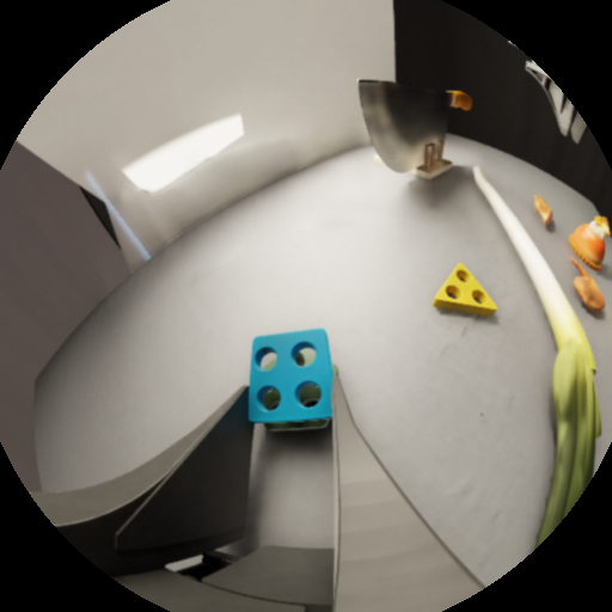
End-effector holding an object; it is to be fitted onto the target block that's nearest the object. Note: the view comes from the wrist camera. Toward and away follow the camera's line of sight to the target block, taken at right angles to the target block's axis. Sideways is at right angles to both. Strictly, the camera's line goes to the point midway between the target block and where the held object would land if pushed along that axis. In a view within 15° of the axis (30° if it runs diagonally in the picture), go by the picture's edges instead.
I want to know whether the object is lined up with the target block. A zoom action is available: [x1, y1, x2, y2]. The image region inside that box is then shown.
[190, 320, 390, 520]
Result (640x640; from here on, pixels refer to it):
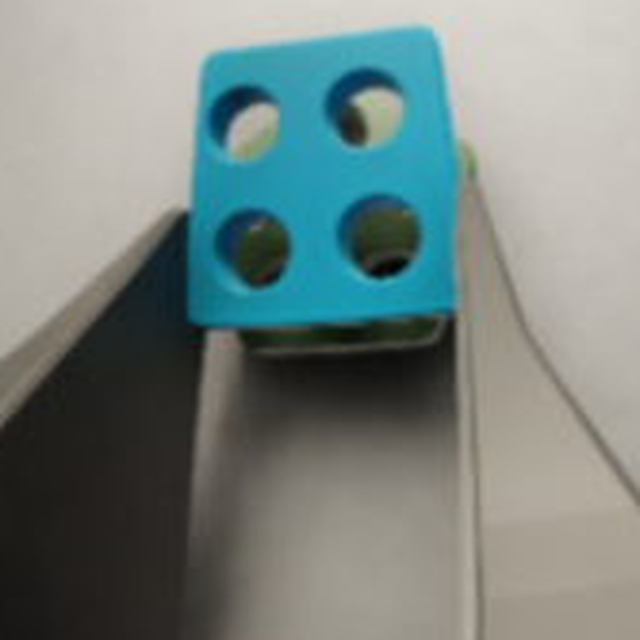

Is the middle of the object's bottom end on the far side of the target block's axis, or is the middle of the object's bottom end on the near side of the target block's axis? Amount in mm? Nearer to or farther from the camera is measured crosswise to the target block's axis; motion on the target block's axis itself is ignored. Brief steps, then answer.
Leading end at [328, 185], target block at [332, 216]
Gap along the axis ≈ 11.1 mm
Pushed straight on, it lands at [342, 206]
Its miss has a component of 2.8 px to the far side
Scale that way ≈ 5.42 px/mm
Offset = 2.8 / 5.42 = 0.5 mm
Final answer: 0.5 mm to the far side

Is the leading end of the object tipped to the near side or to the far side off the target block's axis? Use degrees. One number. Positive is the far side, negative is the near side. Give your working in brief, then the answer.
If it were straight, the object would be seen about 23° from end-on
It's seen about 19° from end-on
Its rear end leans 23 - 19 = 4° to the near side, so its leading end points to the far side
Final answer: 4
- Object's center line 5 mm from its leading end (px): [320, 178]
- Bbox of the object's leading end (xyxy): [205, 36, 480, 330]
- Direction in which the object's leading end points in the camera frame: [0.21, 0.48, 0.85]
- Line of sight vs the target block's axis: 21°
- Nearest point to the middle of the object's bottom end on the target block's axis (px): [318, 195]
